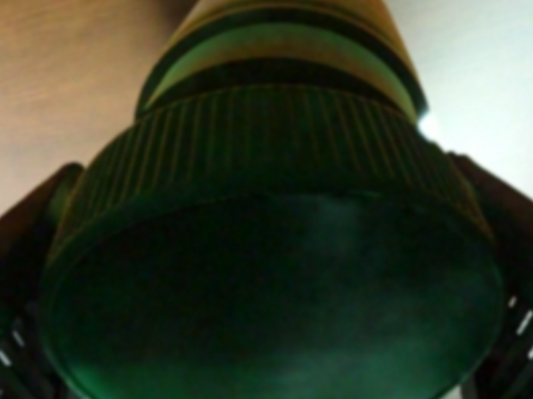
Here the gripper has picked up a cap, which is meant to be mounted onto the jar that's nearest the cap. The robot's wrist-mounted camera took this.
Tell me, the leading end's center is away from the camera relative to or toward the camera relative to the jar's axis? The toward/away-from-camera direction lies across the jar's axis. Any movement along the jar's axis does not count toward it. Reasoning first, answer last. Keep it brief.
Leading end at (269, 265), jar at (275, 205)
Gap along the axis ≈ 15.4 mm
Pushed straight on, it lands at (276, 208)
Its miss has a component of 3.0 px away from the camera
Scale that way ≈ 4.09 px/mm
Offset = 3.0 / 4.09 = 0.7 mm
=> Away
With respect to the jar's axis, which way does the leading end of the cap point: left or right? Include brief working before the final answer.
Leading end at (269, 265)
20 mm back along its center line: (276, 365)
If it were straight, that would be at (256, 363)
The difference has a component of 20.0 px right
At about 7.42 px/mm, that's 20.0 / 7.42 = 2.7 mm
Its tail end leans asin(2.7 / 20) = 8° that way, so its leading end points left
=> Left
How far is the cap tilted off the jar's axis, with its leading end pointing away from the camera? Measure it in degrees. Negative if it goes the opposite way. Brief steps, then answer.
If it were straight, the cap would be seen about 45° from end-on
It's seen about 46° from end-on
Its tail end leans 46 - 45 = 1° away from the camera, so its leading end points toward the camera
=> -1
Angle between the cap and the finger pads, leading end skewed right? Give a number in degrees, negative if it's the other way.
-1
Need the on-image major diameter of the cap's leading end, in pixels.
401 px
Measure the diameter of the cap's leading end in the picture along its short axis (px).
288 px
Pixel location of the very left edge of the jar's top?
(119, 181)
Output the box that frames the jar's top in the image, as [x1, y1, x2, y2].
[121, 57, 436, 307]
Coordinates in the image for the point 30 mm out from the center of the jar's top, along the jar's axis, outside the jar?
(259, 331)
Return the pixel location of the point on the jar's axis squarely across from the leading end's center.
(268, 262)
